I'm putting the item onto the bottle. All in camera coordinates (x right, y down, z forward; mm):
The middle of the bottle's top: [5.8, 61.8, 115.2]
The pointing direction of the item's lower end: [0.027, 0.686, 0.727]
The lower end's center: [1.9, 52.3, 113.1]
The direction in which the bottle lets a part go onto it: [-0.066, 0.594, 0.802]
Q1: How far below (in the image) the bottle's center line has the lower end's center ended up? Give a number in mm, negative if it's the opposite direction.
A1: -6

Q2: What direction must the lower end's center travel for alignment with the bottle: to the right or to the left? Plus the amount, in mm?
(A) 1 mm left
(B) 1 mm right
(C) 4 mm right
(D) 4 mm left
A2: C

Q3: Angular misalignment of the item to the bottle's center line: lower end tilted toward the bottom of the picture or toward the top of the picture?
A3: Down

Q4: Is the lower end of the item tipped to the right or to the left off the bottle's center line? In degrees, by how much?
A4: Right, 5 deg
